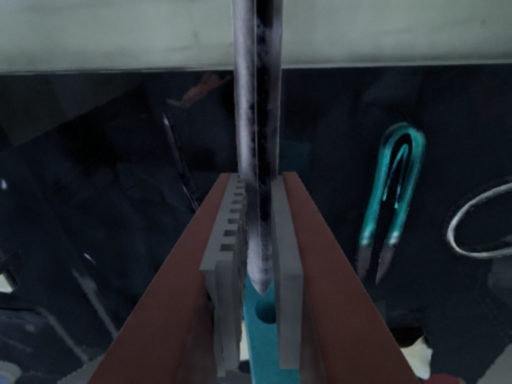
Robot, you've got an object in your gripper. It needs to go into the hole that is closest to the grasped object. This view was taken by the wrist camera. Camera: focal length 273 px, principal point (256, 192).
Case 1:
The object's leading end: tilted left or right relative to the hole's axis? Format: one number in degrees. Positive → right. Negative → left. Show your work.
Leading end at (263, 294)
50 mm back along its center line: (259, 178)
If it were straight, that would be at (261, 176)
The difference has a component of 2.3 px left
At about 3.73 px/mm, that's 2.3 / 3.73 = 0.6 mm
Its tail end leans asin(0.6 / 50) = 1° that way, so its leading end points right
Answer: 1

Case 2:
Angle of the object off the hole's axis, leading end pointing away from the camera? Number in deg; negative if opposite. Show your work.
If it were straight, the object would be seen about 36° from end-on
It's seen about 35° from end-on
Its tail end leans 36 - 35 = 1° towards the camera, so its leading end points away from the camera
Answer: 1

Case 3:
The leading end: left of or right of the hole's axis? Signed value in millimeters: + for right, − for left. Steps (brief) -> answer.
Leading end at (263, 294), hole at (269, 309)
Gap along the axis ≈ 4.9 mm
Pushed straight in, it lands at (263, 302)
Its miss has a component of 6.1 px left
Scale that way ≈ 2.67 px/mm
Offset = 6.1 / 2.67 = 2.3 mm
Answer: -2.3
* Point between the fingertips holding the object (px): (259, 205)
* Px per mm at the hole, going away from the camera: 2.5
